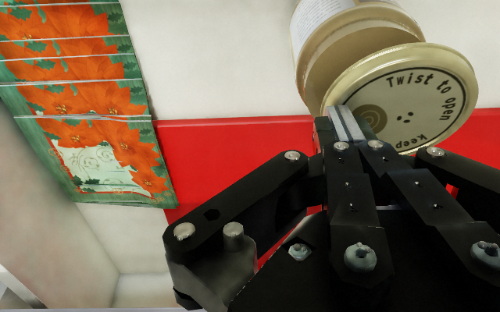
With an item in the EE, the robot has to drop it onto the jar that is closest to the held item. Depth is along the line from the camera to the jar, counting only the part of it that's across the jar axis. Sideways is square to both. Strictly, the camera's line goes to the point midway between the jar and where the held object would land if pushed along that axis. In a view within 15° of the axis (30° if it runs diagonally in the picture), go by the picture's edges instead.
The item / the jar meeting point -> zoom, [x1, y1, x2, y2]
[190, 0, 500, 310]
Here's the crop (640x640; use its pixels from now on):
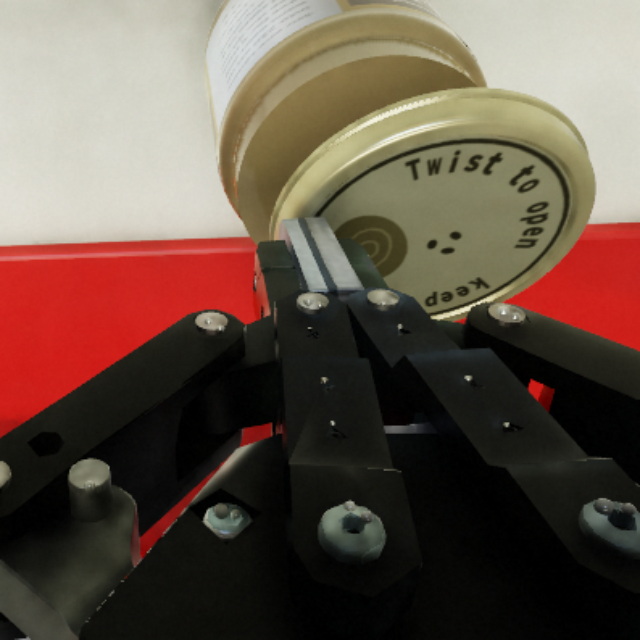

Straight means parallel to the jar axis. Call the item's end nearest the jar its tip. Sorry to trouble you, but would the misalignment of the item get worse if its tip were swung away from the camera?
No

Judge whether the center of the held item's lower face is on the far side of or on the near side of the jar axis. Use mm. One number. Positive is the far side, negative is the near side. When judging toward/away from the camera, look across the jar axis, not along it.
6

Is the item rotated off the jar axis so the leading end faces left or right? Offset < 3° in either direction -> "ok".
right

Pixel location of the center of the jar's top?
(364, 180)

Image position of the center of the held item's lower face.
(419, 217)

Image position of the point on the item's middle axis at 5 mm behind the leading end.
(424, 231)

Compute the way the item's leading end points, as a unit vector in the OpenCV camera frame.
[0.00, -0.79, 0.62]

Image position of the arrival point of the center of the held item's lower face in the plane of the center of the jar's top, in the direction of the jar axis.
(402, 184)

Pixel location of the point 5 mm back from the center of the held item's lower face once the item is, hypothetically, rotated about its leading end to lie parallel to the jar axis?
(425, 229)
